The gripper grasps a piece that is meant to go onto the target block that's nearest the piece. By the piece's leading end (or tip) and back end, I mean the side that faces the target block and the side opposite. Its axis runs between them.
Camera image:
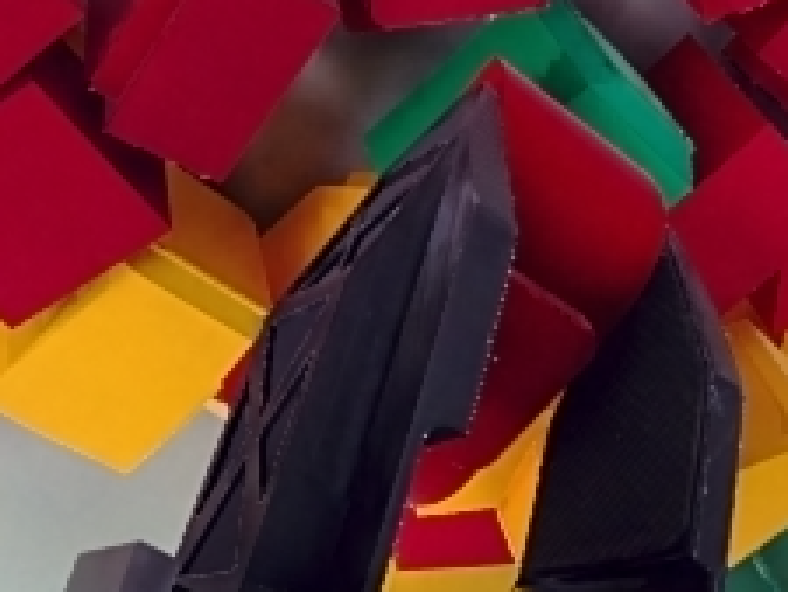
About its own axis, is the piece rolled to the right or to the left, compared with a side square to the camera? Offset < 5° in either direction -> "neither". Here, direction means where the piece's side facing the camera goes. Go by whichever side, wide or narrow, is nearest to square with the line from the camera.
Left

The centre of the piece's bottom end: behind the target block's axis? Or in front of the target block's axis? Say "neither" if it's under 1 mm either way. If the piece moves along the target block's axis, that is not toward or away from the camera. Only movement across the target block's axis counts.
In front

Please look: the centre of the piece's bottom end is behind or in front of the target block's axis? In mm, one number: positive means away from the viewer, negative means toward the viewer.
-9.0

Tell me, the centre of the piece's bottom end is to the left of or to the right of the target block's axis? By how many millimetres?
Left, 21.2 mm

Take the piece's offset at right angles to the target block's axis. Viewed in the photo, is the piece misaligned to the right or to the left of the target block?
Left

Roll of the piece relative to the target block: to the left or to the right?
Left

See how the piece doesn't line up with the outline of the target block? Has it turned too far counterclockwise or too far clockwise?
counterclockwise

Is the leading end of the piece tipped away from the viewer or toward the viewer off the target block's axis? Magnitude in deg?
Away, 13°

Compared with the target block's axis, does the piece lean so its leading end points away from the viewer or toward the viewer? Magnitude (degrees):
Away, 13°

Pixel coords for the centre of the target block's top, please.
(556, 214)

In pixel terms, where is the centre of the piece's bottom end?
(434, 281)

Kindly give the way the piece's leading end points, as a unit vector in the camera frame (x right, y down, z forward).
[-0.22, -0.31, 0.93]

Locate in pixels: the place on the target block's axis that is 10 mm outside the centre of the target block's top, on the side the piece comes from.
(578, 253)

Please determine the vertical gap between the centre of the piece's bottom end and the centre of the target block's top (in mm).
11.3 mm

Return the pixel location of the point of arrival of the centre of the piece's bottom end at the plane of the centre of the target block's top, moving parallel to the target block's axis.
(415, 234)

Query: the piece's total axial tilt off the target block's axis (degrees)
13°
